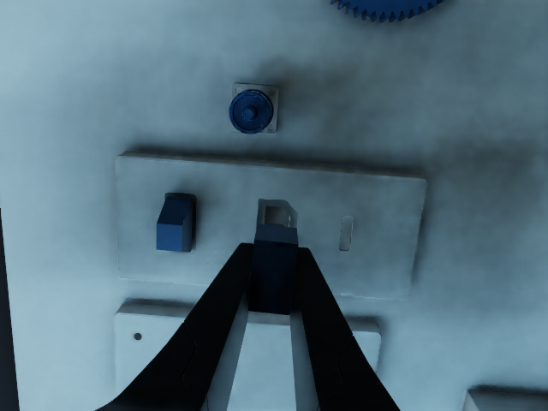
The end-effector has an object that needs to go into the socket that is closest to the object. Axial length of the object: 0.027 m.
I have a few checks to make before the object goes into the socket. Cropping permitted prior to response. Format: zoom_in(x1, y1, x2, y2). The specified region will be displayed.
zoom_in(220, 170, 350, 300)
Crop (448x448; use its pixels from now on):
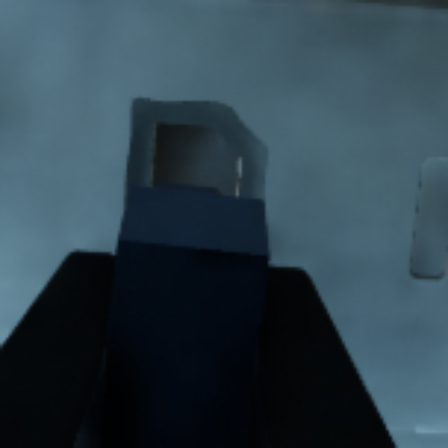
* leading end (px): [187, 268]
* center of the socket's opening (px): [193, 205]
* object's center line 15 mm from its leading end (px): [183, 321]
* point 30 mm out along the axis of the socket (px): [187, 307]
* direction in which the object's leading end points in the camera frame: [0.03, -0.22, 0.98]
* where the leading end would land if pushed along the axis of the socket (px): [192, 189]
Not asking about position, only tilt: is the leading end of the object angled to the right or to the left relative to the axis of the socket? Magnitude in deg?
0 degrees
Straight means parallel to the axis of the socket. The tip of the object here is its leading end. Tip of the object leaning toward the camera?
No
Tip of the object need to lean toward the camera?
Yes
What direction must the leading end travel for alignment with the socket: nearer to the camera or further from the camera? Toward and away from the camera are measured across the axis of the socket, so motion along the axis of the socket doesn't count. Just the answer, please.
further
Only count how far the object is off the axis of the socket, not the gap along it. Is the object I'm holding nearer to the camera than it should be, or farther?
It's nearer than it should be.
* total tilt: 3 degrees
